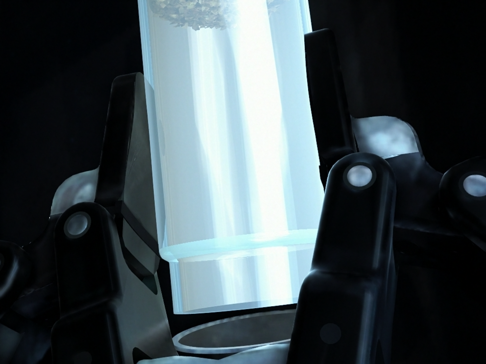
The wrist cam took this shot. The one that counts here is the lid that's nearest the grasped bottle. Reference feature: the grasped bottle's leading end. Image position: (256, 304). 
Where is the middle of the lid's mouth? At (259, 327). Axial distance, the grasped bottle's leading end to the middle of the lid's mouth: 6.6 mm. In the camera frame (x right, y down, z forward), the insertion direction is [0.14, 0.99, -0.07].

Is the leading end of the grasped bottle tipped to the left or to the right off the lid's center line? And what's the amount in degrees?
Left, 2°
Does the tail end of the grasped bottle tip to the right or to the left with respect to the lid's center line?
Right
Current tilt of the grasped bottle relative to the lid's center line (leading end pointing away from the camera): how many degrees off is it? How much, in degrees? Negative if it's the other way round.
-6
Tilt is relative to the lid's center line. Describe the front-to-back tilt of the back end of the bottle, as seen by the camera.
Leaning away from the camera
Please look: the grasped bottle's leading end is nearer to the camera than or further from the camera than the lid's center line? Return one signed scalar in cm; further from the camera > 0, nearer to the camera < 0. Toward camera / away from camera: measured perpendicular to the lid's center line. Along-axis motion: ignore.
-0.72
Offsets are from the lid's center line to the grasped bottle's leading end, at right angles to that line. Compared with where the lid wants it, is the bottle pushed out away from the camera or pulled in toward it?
Pulled in
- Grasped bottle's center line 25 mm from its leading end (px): (244, 199)
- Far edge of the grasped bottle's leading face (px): (255, 301)
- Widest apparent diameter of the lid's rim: 167 px
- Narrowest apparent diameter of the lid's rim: 31 px
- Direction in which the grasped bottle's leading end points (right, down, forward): [0.11, 0.98, -0.16]
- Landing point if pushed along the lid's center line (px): (260, 332)
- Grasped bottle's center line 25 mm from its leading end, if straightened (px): (240, 198)
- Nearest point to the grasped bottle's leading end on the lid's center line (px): (255, 300)
